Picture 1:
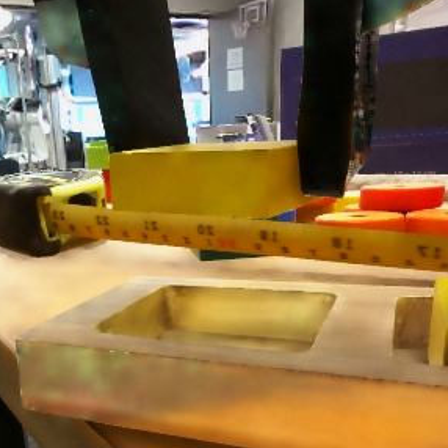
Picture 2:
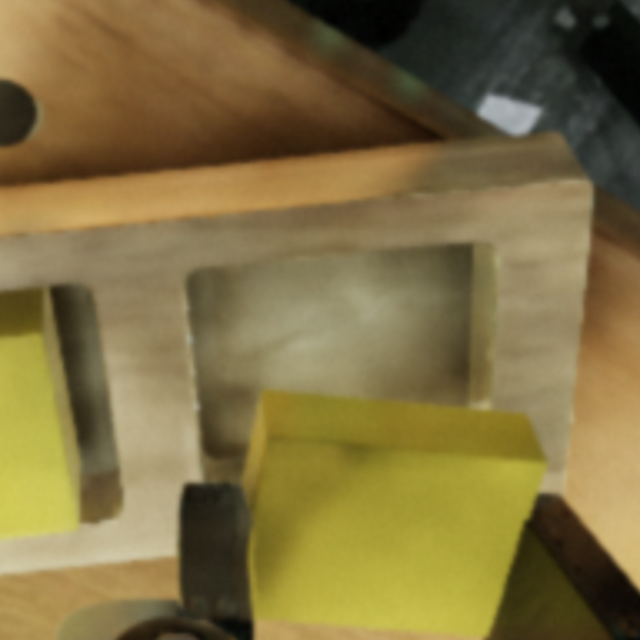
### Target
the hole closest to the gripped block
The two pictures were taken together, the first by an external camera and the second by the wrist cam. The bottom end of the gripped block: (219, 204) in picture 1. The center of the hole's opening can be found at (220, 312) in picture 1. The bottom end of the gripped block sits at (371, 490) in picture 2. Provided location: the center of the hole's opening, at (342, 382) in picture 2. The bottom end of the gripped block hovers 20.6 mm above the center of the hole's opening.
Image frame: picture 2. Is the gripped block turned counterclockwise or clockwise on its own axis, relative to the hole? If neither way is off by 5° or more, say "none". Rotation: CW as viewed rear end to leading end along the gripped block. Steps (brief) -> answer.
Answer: Across its leading end, its midline runs from (240, 478) to (501, 501)
Matched to the hole, that would run from (239, 501) to (505, 479)
So it's rolled about 12° clockwise
So: clockwise
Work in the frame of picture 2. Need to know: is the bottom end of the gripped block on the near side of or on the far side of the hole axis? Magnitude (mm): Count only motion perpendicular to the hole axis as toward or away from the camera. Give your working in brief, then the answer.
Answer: Picture 2: leading end at (371, 490), hole at (342, 382)
Picture 1: leading end at (219, 204), hole at (220, 312)
Let g be the gap along the axis, d the offset away from picture 2's camera, and s the offset to the right in picture 2
s ≈ 0.1 mm
In picture 2 it looks 13.5 mm out along the axis: 0.56 g + 0.83 d = 13.5
In picture 1 it looks 20.4 mm out along the axis: 0.96 g + 0.28 d + 0.03 s = 20.4
Solving: g = 20.5 mm, d = 2.4 mm
So: far side, 2.4 mm
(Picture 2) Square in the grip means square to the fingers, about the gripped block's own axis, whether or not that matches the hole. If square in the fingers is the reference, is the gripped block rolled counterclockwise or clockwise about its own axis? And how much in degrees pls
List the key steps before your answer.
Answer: Across its leading end, its midline runs from (240, 478) to (501, 501)
Square in the fingers, that would run from (239, 485) to (503, 494)
So it's rolled about 4° clockwise
So: clockwise, 4°
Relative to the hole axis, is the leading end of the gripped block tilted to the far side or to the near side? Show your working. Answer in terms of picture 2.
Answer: If it were straight, the gripped block would be seen about 39° from end-on
It's seen about 36° from end-on
Its rear end leans 39 - 36 = 3° to the near side, so its leading end points to the far side
So: far side
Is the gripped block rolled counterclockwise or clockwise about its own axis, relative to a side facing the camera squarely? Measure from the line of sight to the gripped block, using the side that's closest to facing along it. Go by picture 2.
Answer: clockwise
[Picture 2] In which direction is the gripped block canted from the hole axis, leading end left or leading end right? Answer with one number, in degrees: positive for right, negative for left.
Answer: 1
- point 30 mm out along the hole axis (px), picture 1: (217, 152)
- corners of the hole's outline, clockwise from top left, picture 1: (85, 334), (165, 284), (338, 292), (308, 355)
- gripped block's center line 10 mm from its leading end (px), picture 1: (219, 149)
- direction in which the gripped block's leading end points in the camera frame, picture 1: [0.06, 0.94, 0.34]
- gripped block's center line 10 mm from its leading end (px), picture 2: (383, 540)
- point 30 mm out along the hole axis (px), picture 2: (380, 524)
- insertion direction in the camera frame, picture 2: [-0.05, -0.56, 0.83]
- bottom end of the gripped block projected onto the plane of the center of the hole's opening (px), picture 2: (346, 396)
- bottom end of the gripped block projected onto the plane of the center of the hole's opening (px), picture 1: (221, 308)
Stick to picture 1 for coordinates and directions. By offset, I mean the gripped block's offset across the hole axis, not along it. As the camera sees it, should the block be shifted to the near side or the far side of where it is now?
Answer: the near side
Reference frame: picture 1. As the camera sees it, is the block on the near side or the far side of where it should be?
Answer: the far side
